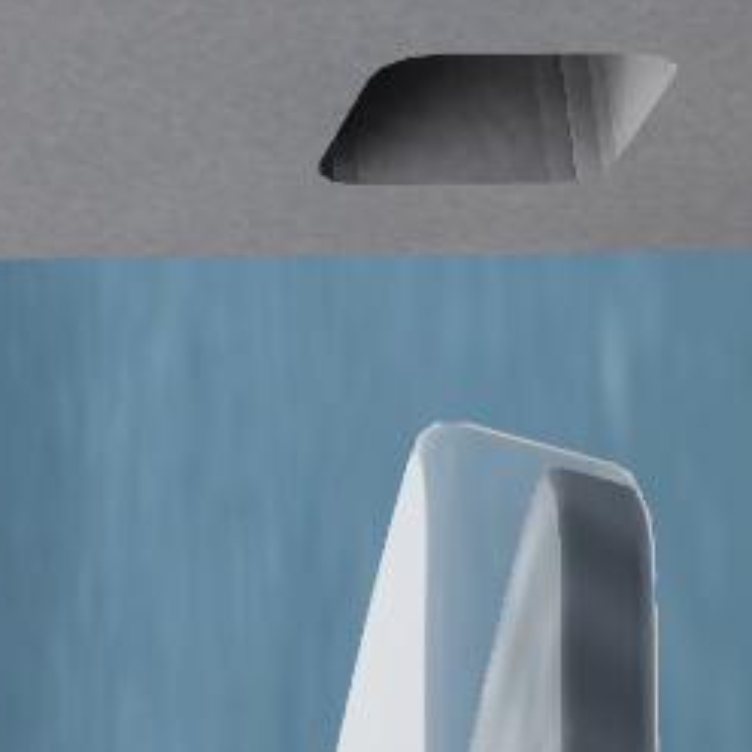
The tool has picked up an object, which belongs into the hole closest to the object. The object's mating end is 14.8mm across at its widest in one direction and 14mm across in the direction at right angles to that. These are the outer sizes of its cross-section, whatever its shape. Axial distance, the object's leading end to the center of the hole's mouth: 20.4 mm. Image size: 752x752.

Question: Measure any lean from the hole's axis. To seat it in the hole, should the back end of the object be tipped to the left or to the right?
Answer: right
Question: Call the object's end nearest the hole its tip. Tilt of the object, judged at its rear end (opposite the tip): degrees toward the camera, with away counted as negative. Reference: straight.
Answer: 6°
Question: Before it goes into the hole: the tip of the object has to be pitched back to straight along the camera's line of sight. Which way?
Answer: Toward the lens
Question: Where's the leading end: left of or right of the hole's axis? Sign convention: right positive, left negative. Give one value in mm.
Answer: -0.3
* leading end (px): (530, 439)
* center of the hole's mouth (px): (494, 120)
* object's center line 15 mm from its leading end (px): (500, 671)
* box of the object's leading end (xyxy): [423, 402, 634, 475]
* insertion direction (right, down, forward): [-0.08, -0.92, 0.39]
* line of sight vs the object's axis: 64°
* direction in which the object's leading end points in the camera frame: [0.16, -0.87, 0.46]
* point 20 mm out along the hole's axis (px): (535, 432)
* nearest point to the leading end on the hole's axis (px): (536, 439)
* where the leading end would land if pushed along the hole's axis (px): (489, 120)
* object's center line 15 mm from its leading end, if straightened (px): (562, 681)
